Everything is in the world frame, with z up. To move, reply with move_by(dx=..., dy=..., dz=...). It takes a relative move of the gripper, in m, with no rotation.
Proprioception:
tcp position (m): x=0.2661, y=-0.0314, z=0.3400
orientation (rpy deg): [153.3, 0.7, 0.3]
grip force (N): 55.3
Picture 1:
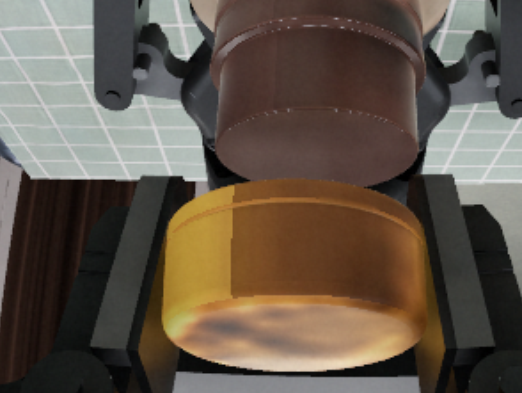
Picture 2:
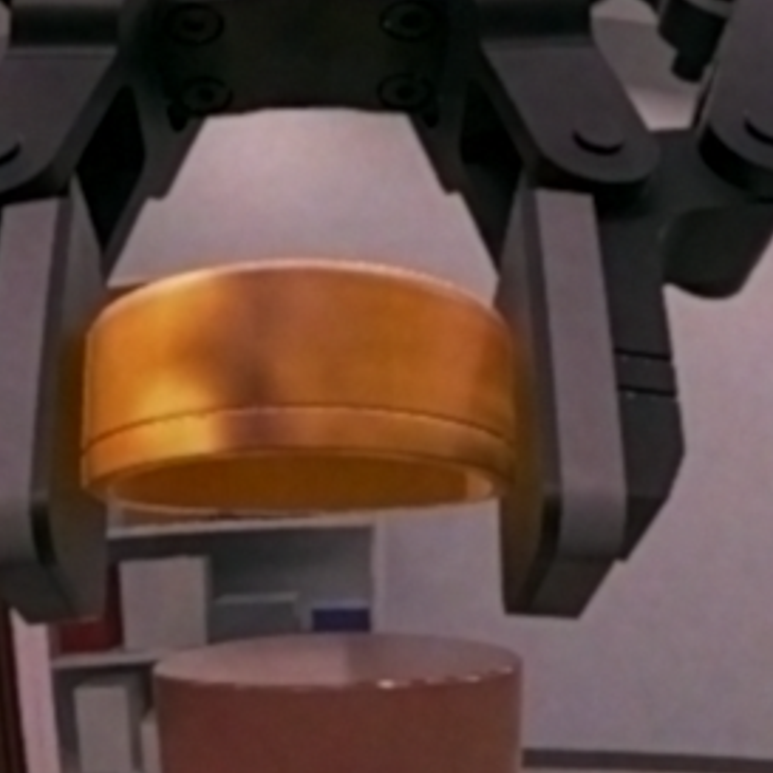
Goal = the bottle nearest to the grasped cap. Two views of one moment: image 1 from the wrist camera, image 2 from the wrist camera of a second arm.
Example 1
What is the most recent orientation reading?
[153.3, 0.7, 0.3]
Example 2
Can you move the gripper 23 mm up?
move_by(dx=0.0000, dy=0.0000, dz=0.0230)
